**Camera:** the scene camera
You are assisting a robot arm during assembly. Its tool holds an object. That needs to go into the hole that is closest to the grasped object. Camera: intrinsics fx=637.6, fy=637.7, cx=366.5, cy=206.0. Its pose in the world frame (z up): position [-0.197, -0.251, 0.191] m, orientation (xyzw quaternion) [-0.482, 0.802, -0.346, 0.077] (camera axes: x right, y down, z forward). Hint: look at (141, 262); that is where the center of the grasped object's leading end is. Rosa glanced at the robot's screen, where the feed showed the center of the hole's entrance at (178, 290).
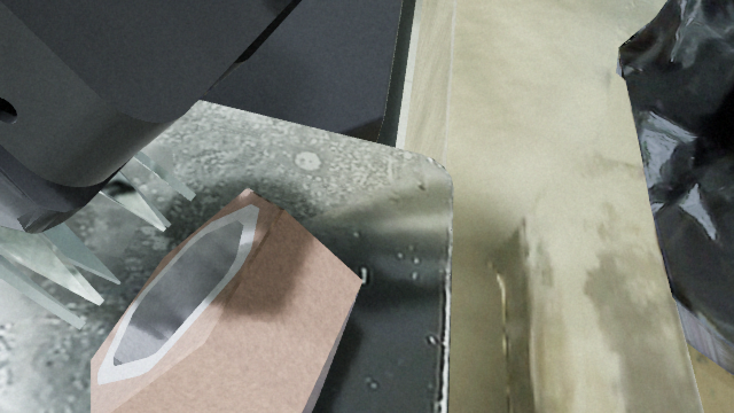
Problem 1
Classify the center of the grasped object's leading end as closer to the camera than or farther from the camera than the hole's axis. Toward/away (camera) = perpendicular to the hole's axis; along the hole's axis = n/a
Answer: Closer
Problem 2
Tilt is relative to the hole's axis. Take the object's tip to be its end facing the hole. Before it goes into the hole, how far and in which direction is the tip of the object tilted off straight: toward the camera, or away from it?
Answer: 11° toward the camera
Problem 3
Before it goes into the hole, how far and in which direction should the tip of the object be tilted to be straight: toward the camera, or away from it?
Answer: 11° away from the camera
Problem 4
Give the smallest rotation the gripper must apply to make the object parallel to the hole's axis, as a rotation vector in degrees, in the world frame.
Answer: [5, -9, 3]
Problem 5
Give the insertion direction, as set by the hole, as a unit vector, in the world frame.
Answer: [-0.62, -0.54, -0.56]
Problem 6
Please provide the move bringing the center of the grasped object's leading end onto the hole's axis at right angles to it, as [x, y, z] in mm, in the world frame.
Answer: [3.1, -0.3, -3.1]
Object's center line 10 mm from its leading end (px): (103, 235)
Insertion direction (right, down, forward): [0.65, 0.64, 0.40]
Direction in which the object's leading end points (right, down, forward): [0.75, 0.62, 0.23]
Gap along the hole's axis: 11.9 mm
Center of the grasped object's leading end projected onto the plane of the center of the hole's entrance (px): (182, 294)
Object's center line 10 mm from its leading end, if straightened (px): (104, 234)
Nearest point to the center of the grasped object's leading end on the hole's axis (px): (138, 259)
